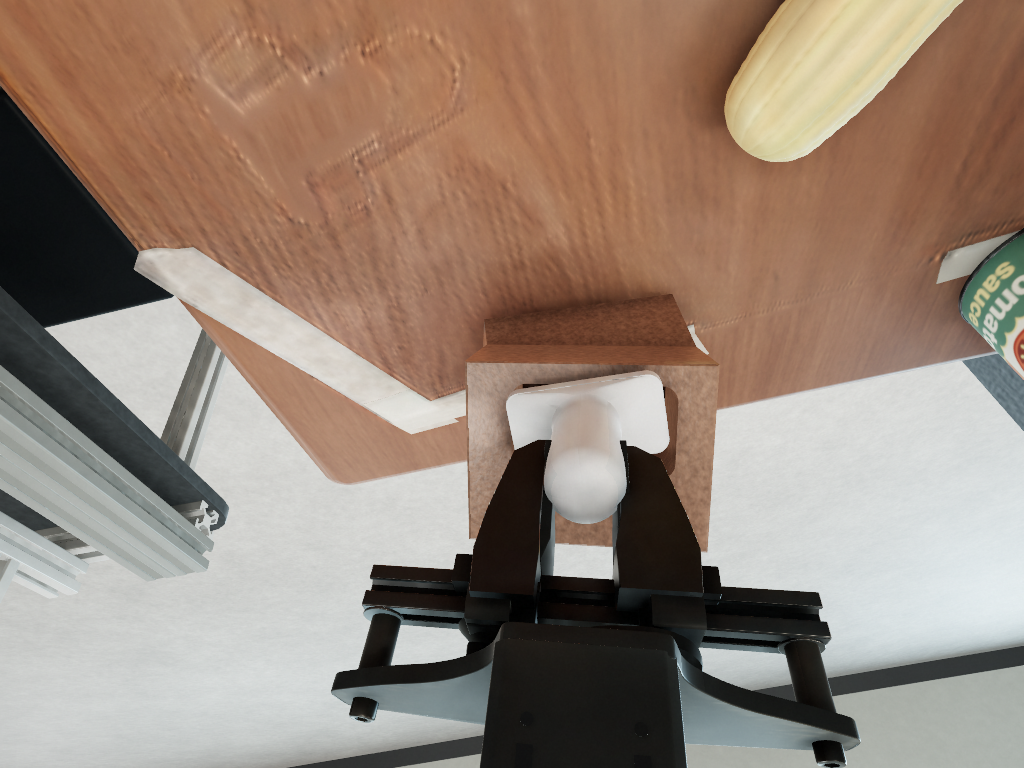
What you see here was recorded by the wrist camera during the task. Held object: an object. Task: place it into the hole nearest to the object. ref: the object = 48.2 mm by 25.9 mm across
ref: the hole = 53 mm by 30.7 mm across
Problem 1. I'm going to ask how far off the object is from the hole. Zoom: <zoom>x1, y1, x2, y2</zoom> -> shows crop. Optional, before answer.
<zoom>450, 220, 770, 540</zoom>
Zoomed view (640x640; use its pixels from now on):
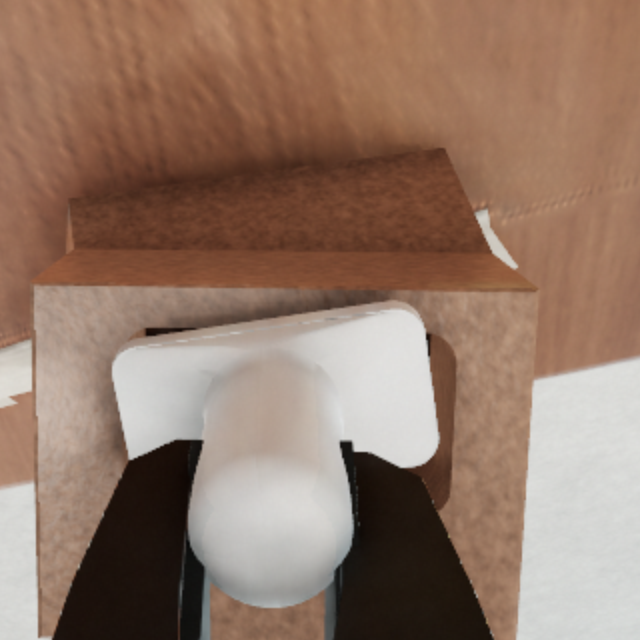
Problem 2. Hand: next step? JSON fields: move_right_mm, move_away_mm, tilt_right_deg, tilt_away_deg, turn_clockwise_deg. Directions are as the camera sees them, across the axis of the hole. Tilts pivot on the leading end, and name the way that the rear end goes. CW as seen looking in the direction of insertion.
{"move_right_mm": 1.9, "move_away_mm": 5.1, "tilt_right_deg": 0, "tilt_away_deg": -5, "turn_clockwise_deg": 10}
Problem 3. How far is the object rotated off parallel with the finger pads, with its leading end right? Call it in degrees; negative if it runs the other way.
1
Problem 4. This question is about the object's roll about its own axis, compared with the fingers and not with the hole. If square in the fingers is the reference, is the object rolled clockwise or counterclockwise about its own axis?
Counterclockwise
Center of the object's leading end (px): (273, 395)
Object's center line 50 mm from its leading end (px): (269, 539)
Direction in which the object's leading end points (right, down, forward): [0.13, -0.28, 0.95]
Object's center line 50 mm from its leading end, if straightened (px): (270, 504)
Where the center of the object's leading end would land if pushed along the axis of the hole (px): (273, 391)
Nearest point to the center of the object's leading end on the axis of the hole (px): (285, 427)
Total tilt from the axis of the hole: 5 degrees
